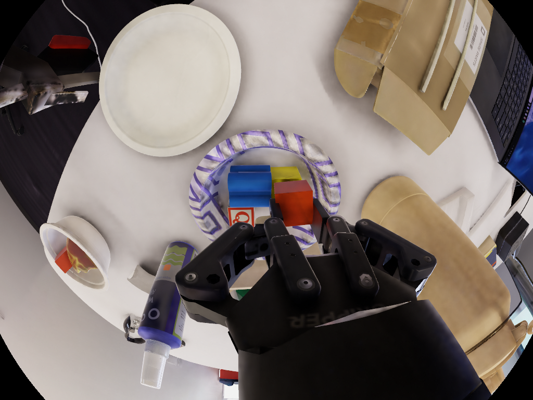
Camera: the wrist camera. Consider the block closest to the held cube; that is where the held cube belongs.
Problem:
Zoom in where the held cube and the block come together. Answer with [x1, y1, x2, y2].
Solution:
[240, 140, 340, 240]
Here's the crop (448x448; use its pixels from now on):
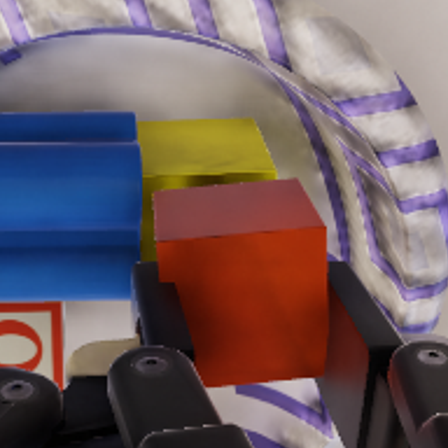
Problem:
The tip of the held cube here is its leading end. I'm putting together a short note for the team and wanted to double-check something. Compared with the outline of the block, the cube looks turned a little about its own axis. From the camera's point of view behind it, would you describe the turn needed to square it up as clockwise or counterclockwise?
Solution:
Clockwise
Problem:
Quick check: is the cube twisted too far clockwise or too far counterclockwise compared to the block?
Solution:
counterclockwise
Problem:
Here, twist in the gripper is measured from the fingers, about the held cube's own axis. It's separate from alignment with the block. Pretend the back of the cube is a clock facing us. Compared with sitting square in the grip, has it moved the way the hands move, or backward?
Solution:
It has moved backward, 6.9°.
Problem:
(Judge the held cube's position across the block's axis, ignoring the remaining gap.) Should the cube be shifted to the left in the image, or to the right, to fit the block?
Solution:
It should be shifted to the left.
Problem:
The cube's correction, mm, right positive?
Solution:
-3.7 mm
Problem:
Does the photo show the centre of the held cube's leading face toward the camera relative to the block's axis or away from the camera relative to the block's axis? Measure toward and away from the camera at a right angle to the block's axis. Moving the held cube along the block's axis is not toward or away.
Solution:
toward
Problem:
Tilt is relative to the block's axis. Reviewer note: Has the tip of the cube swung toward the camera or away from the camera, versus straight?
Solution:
The tip has swung 10.5° away from the camera.
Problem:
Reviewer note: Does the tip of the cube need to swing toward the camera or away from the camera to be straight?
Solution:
The tip needs to swing 10.5° toward the camera.
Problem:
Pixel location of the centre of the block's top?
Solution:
(207, 234)
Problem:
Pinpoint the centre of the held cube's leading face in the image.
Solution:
(230, 252)
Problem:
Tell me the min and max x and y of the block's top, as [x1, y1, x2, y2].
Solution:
[137, 170, 278, 295]
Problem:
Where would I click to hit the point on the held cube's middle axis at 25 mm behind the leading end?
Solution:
(244, 303)
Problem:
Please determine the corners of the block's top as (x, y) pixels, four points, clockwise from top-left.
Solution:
(137, 175), (278, 170), (270, 288), (140, 295)
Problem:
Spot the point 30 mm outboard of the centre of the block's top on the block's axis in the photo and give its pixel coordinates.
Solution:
(227, 316)
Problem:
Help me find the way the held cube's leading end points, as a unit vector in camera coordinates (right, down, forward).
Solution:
[0.02, -0.38, 0.93]
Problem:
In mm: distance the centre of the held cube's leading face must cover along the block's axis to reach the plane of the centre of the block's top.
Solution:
11.6 mm
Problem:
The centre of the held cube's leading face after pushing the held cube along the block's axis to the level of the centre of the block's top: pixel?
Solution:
(222, 223)
